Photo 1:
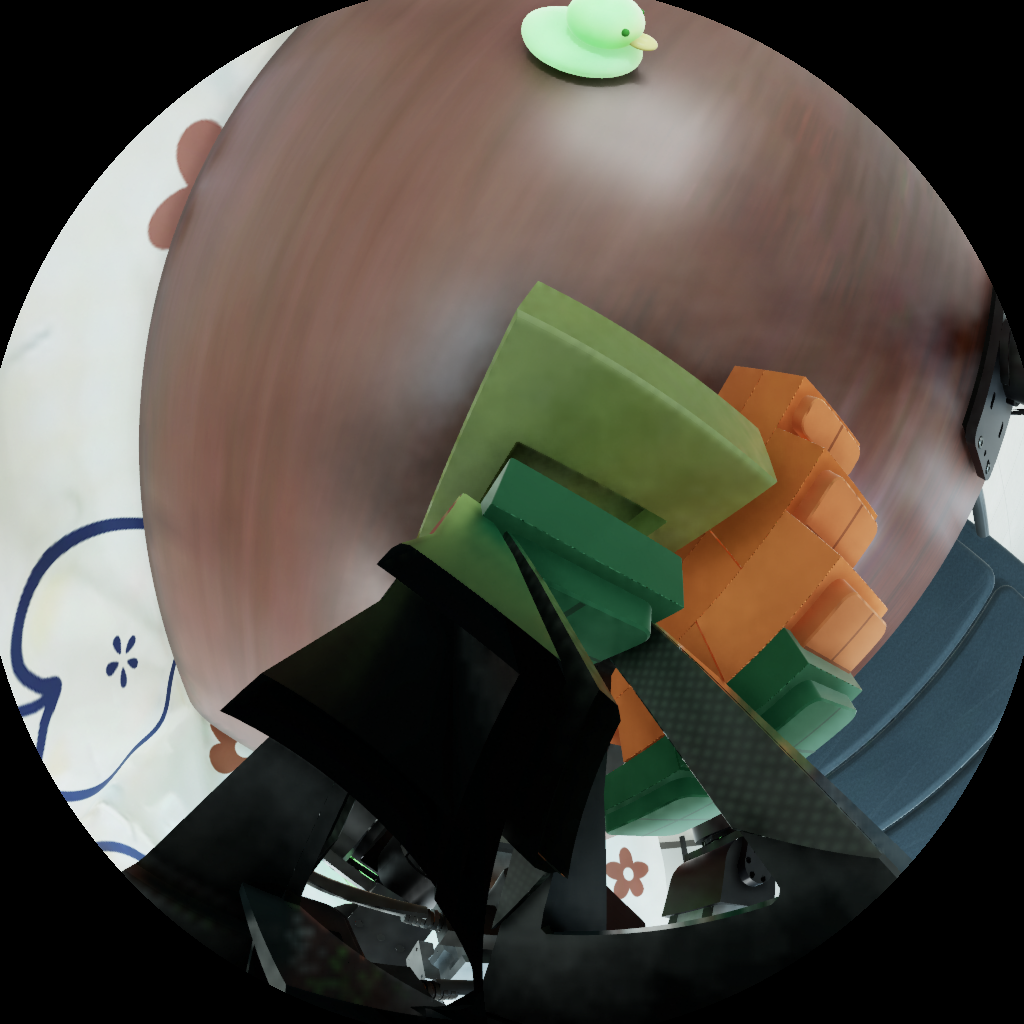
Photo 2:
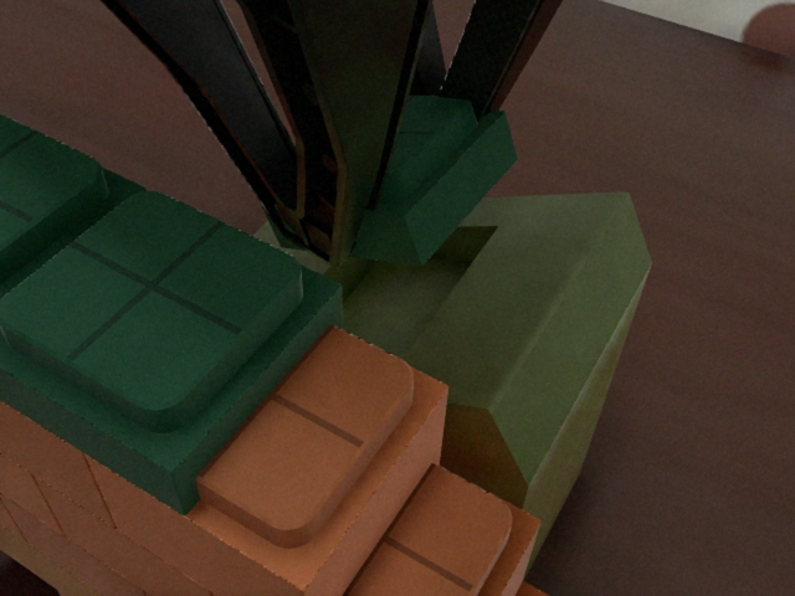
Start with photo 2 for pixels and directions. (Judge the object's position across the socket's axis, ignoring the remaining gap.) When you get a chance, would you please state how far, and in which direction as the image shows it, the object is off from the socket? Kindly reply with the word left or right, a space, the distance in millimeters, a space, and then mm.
right 9.5 mm
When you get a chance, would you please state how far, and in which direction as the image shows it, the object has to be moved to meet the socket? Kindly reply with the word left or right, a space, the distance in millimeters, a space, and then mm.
left 9.5 mm
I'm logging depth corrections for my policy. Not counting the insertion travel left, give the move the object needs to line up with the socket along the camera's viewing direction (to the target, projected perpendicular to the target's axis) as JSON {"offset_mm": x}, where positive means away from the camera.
{"offset_mm": 5.4}
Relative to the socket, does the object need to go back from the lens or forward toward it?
Back from the lens, 5.4 mm.
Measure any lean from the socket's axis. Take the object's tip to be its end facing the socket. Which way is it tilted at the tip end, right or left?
left
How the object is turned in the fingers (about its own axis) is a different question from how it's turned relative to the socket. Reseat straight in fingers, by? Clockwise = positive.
+9°
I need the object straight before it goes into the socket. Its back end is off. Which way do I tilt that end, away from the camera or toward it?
Away from the camera.
